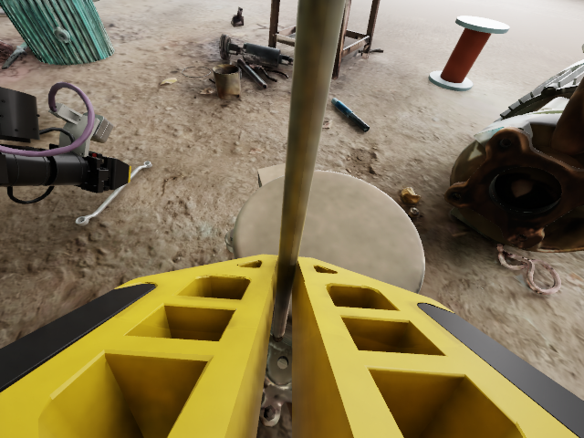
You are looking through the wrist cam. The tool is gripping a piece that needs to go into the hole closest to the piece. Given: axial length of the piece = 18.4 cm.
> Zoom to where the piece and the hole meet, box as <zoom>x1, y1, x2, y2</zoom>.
<zoom>240, 290, 340, 390</zoom>
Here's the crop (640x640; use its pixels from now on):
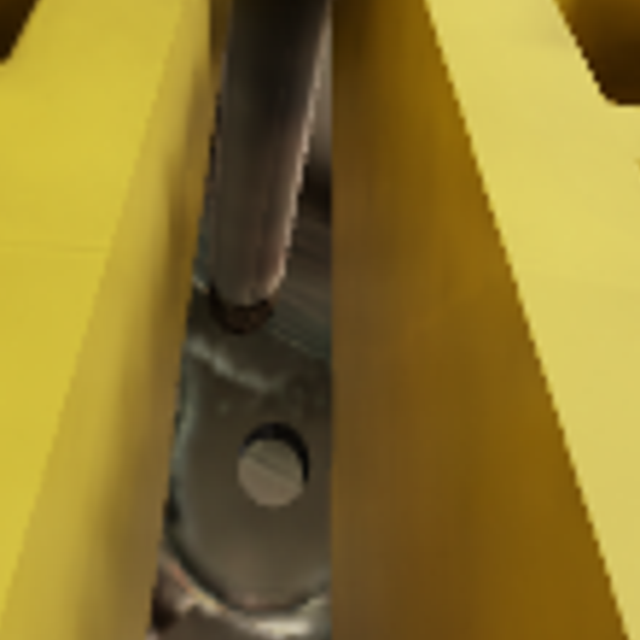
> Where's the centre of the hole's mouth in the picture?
(273, 463)
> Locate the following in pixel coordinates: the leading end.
(241, 299)
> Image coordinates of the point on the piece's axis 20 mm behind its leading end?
(254, 197)
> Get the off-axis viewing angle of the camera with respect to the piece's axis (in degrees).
17
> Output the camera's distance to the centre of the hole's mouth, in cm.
14.4 cm
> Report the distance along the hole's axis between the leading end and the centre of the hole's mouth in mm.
Unclear from nearly end-on: about 9 to 24 mm. A side view would help.
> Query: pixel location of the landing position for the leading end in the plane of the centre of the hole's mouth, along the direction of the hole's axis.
(236, 354)
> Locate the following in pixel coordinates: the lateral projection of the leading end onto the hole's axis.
(285, 424)
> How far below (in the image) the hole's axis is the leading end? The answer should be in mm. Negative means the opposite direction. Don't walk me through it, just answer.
-8.0
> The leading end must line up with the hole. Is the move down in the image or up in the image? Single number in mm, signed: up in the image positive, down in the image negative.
-8.0
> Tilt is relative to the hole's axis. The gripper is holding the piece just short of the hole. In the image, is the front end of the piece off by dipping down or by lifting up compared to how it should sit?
down
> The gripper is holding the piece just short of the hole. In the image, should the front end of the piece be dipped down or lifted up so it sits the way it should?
up
